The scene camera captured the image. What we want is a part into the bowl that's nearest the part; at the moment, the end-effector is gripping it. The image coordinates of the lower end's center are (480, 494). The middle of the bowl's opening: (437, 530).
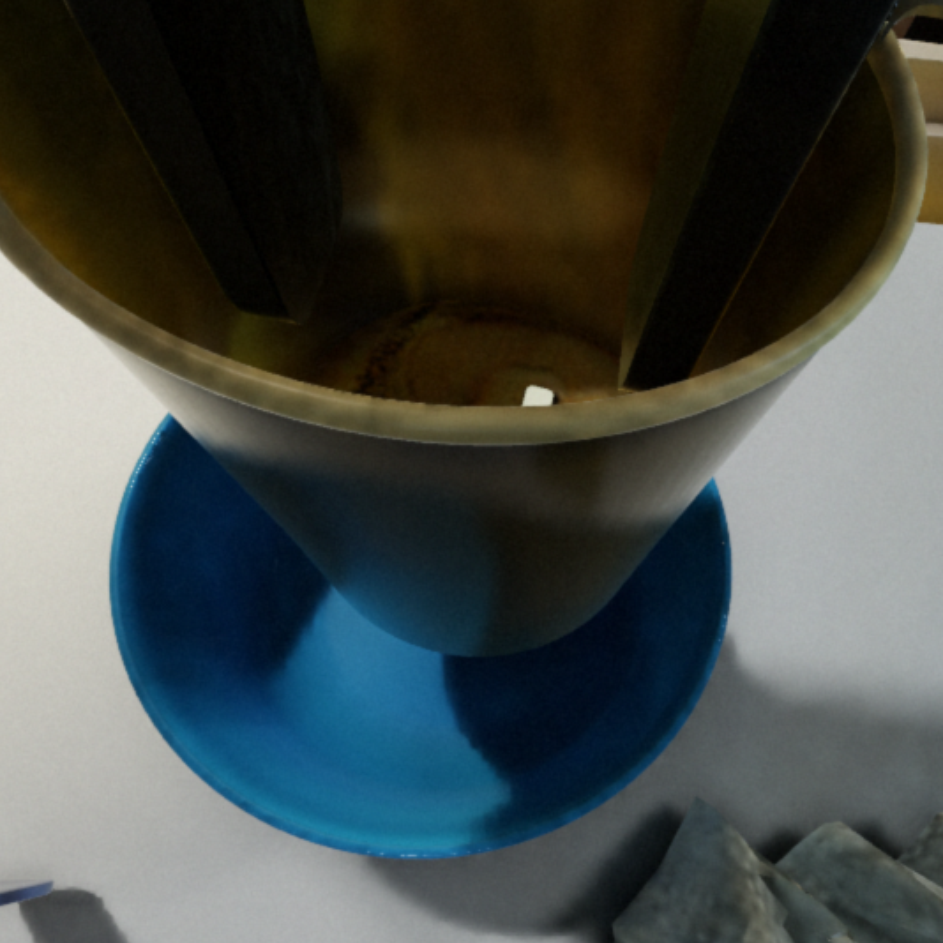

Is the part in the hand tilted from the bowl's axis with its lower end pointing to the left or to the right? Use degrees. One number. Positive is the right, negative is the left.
-1
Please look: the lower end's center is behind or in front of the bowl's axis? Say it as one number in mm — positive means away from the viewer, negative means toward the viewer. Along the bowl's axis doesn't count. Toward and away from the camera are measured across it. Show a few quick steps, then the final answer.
Lower end at (480, 494), bowl at (437, 530)
Gap along the axis ≈ 2.1 mm
Pushed straight in, it lands at (480, 500)
Its miss has a component of 26.5 px away from the viewer
Scale that way ≈ 4.63 px/mm
Offset = 26.5 / 4.63 = 5.7 mm
=> 5.7
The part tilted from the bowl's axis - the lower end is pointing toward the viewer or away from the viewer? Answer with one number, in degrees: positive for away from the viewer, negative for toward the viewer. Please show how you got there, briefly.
Lower end at (480, 494)
50 mm back along its center line: (471, 135)
If it were straight, that would be at (468, 146)
The difference has a component of 11.6 px away from the viewer
At about 8.56 px/mm, that's 11.6 / 8.56 = 1.4 mm
Its upper end leans asin(1.4 / 50) = 2° that way, so its lower end points toward the viewer
=> -2
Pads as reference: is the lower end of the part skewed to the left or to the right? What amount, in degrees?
1° right
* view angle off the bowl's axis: 30°
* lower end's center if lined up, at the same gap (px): (436, 525)
